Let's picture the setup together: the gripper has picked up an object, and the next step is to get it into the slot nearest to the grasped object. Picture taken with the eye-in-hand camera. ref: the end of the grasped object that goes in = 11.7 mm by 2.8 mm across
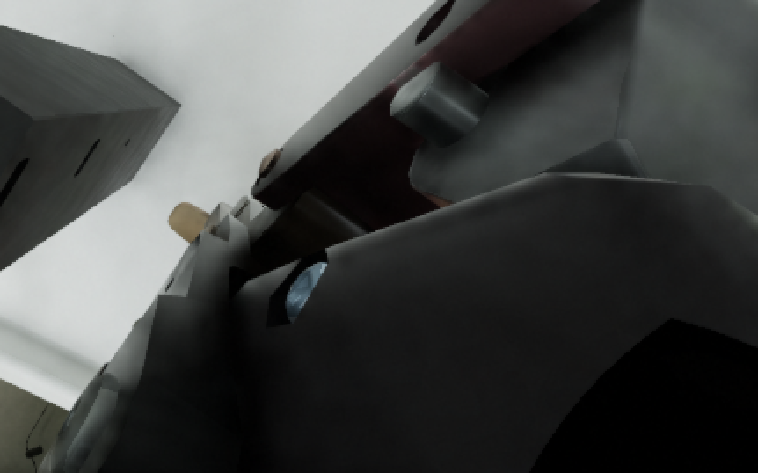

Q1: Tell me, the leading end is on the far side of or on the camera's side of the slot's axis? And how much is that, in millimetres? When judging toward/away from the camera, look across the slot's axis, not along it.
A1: Can't tell exactly from this view: somewhere between 9.0 mm to the camera's side and 1.0 mm to the far side. I'd look again from closer, or from another side.

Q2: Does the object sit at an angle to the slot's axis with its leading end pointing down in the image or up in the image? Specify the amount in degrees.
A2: up, 1°

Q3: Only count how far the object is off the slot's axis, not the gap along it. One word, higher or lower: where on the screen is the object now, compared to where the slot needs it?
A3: higher

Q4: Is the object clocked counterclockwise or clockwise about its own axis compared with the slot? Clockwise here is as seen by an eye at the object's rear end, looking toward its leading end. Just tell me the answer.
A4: counterclockwise
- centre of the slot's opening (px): (87, 158)
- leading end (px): (172, 210)
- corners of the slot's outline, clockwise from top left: (96, 139), (101, 138), (77, 175), (72, 178)
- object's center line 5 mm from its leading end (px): (186, 220)
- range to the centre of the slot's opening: 13.5 cm
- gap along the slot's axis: 28.5 mm
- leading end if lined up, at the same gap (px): (169, 214)
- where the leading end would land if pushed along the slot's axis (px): (89, 152)
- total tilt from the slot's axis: 1°
